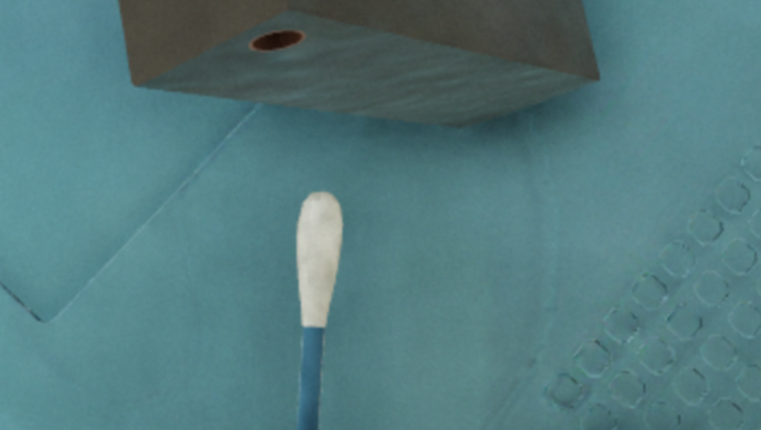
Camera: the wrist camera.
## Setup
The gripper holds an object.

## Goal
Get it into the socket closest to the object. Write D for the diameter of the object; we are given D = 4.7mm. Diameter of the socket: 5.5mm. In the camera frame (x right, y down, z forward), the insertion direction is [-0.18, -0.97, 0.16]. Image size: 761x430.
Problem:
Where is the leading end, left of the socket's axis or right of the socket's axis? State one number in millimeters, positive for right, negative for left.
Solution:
1.7
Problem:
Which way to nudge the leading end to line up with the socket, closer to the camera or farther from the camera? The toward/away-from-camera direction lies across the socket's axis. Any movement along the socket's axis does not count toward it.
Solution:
Closer
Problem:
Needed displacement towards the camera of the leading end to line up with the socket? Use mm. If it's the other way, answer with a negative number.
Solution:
2.1
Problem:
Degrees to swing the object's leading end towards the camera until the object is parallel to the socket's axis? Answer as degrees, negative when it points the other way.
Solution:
2
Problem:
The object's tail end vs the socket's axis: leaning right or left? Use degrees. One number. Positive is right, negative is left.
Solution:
-14
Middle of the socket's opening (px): [277, 40]
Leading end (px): [322, 191]
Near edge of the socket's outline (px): [275, 32]
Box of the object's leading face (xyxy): [303, 187, 340, 195]
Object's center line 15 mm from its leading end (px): [313, 332]
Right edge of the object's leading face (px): [341, 192]
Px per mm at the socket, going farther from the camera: 3.0
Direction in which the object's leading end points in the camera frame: [0.07, -0.98, 0.17]
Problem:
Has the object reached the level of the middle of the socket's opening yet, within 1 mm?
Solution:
No
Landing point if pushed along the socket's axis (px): [294, 43]
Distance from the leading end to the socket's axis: 2.8 mm
